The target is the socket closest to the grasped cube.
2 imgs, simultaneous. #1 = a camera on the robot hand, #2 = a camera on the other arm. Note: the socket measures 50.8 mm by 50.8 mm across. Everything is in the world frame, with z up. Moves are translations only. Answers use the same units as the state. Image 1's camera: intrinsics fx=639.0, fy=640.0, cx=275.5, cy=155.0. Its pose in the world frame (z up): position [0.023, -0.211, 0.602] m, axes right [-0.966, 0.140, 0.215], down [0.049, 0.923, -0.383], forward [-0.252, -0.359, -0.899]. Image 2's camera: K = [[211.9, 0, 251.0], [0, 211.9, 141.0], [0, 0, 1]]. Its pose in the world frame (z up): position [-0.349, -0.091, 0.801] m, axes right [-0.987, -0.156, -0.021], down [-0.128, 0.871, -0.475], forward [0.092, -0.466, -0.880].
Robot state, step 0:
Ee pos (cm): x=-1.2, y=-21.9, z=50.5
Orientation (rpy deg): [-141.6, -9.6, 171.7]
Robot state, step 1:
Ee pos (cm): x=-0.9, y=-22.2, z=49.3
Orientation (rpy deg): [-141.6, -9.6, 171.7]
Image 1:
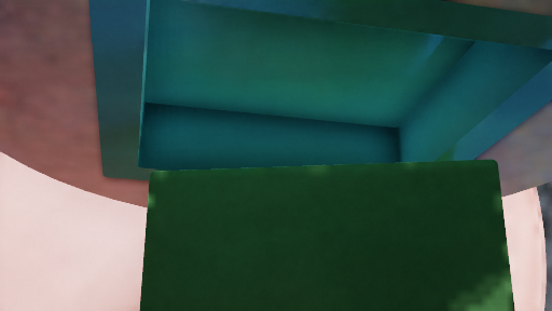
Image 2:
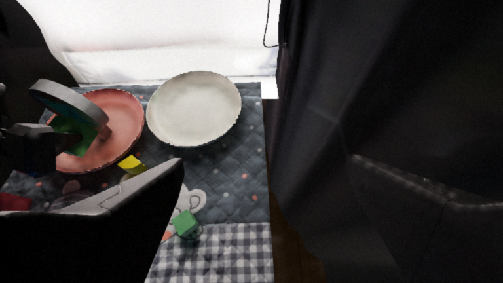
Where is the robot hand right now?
x=-0.9, y=-22.2, z=49.3
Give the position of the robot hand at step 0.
x=-1.2, y=-21.9, z=50.5
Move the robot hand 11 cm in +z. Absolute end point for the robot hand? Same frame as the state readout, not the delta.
x=-0.9, y=-22.2, z=60.3
